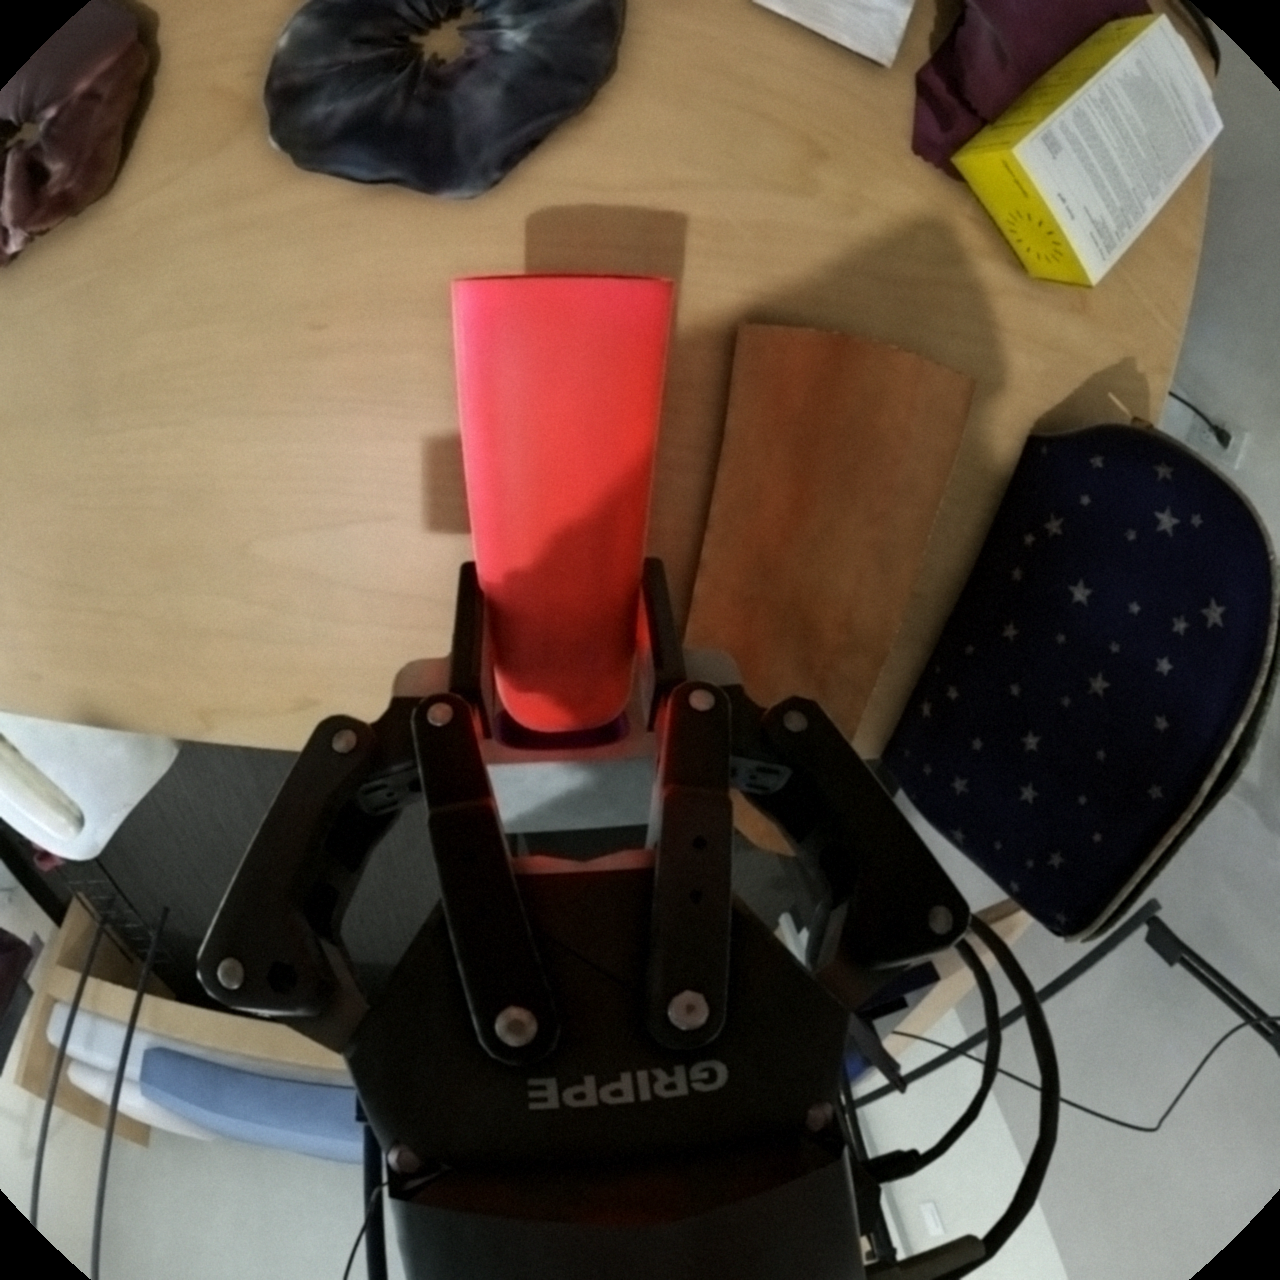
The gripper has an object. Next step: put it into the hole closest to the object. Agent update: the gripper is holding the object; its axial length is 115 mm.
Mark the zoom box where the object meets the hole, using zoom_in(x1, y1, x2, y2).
zoom_in(190, 220, 870, 900)
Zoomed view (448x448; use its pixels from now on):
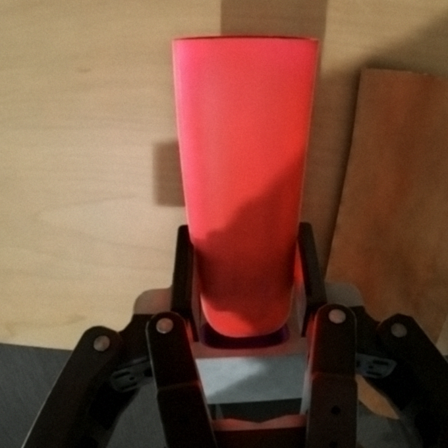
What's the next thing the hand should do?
Swing the object's rear end 4° away from the viewer, pivoting on its leading end. Shift the object 2.0 mm to the left. Then slide it straight in.
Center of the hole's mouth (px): (244, 332)
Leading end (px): (249, 328)
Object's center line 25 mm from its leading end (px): (247, 283)
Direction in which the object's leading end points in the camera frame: [-0.06, 0.79, 0.61]
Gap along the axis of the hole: 2.4 mm
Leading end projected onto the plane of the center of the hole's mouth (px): (249, 332)
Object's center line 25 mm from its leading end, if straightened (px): (249, 280)
